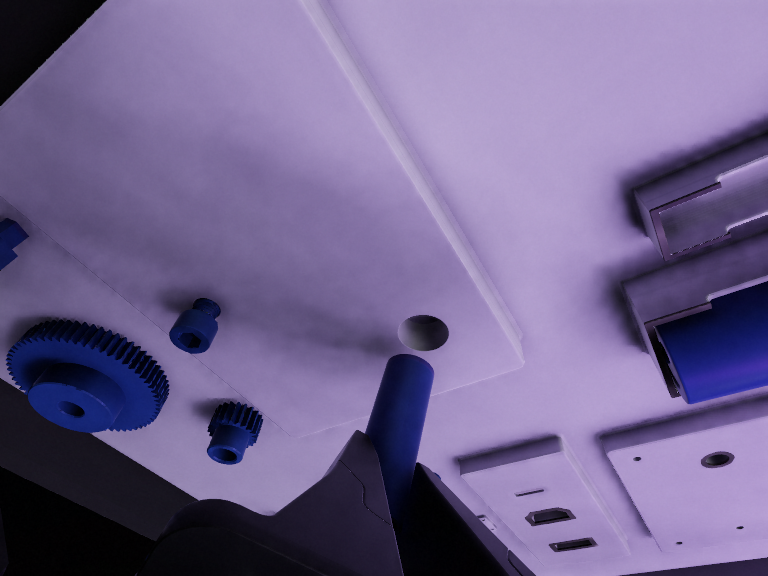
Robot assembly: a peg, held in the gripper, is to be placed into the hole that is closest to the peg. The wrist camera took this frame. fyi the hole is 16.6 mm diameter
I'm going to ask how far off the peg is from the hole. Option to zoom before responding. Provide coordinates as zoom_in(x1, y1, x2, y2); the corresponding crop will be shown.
zoom_in(310, 250, 540, 480)
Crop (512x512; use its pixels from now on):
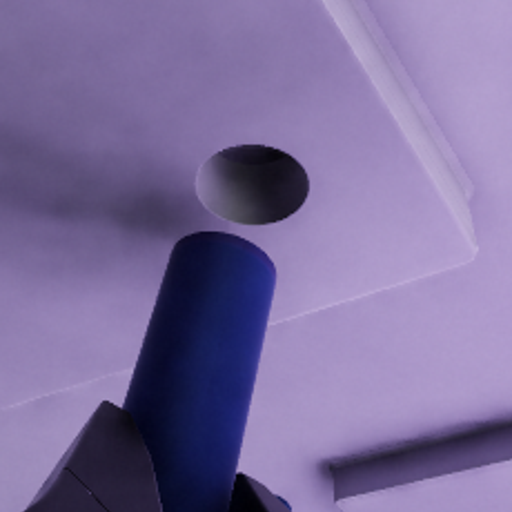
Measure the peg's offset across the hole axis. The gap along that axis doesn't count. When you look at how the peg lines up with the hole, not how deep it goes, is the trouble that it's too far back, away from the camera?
Yes
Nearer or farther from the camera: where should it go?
nearer
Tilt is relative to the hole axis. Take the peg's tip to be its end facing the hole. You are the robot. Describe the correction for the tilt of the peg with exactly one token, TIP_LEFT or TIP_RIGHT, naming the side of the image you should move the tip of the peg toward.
TIP_LEFT
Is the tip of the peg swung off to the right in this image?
Yes.
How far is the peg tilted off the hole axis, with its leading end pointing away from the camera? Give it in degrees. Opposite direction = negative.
-2
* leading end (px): [223, 265]
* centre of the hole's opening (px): [251, 186]
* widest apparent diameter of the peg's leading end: 109 px
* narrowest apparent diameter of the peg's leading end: 68 px
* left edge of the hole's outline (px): [195, 184]
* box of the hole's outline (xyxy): [196, 145, 308, 225]
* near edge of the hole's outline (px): [253, 145]
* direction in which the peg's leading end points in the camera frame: [0.25, -0.64, 0.73]
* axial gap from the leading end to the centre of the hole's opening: 10.2 mm
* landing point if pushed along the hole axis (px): [225, 215]
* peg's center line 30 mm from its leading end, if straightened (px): [216, 451]
